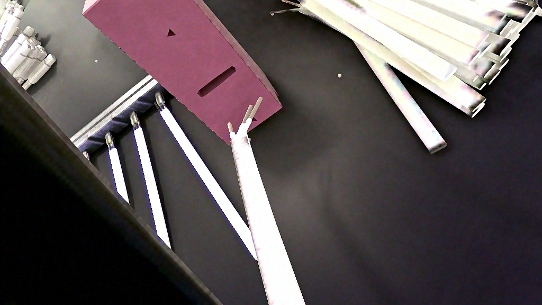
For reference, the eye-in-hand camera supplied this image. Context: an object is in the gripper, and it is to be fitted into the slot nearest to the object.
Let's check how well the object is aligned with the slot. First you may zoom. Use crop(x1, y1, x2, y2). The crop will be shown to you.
crop(100, 0, 370, 270)
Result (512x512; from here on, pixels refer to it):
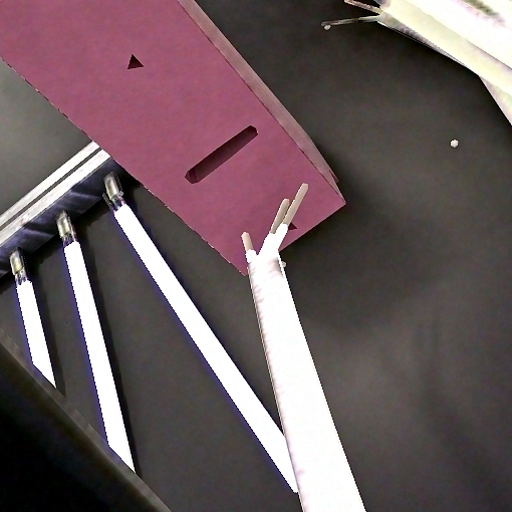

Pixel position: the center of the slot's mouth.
(221,154)

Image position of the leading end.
(275,210)

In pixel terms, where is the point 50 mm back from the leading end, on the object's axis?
(309,295)

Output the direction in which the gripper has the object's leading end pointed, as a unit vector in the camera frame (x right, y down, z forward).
[-0.21, -0.45, 0.87]

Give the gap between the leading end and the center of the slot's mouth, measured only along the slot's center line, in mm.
25 mm

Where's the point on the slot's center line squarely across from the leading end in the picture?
(236,201)

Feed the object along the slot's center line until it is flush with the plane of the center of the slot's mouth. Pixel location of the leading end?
(257,164)

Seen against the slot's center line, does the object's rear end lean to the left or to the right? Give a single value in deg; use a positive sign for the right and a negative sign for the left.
0

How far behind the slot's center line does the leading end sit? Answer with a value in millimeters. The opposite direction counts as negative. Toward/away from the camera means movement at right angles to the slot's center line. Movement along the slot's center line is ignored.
7

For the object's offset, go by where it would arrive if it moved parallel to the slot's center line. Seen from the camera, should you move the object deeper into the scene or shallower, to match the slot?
Shallower

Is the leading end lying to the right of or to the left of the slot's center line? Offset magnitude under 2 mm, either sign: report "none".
right

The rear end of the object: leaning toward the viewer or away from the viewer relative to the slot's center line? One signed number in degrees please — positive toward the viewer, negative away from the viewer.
14

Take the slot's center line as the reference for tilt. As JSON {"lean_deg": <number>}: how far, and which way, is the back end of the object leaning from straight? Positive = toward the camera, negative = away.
{"lean_deg": 14}
